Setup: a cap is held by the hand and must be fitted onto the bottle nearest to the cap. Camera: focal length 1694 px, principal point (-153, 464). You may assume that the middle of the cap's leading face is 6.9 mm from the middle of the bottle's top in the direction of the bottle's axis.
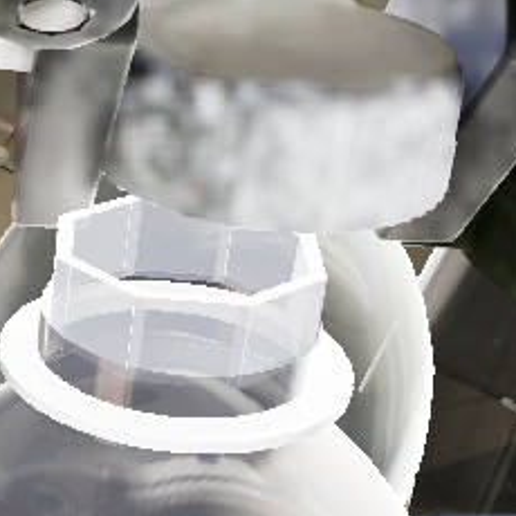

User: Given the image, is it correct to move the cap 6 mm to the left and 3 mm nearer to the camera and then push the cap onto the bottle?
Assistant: Yes. It's already straight, so go ahead.
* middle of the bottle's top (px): (188, 245)
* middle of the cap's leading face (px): (265, 167)
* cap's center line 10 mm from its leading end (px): (283, 54)
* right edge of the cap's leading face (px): (446, 186)
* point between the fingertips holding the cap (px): (229, 138)
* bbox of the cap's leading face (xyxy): [93, 109, 446, 236]
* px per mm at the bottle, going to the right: 11.6
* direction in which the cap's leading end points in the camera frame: [-0.02, 0.86, 0.51]
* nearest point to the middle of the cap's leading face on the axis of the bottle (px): (198, 171)
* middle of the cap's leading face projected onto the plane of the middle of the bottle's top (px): (254, 241)
